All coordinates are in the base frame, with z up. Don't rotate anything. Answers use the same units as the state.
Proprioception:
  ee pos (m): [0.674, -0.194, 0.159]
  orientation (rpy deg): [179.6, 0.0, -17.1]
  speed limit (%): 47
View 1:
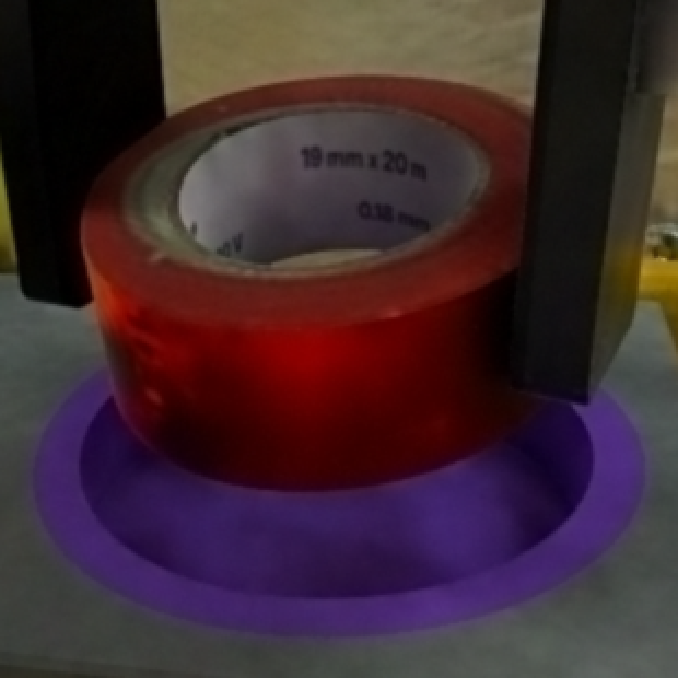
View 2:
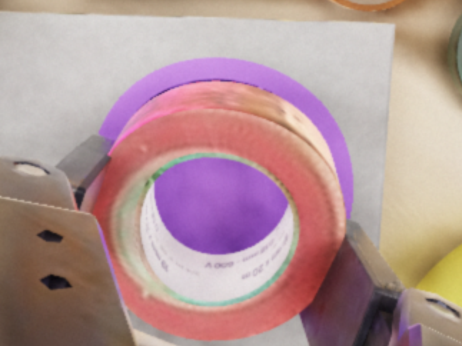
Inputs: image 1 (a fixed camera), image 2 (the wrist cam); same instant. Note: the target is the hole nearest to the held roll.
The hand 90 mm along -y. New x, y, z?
[0.674, -0.284, 0.159]
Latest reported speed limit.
47%
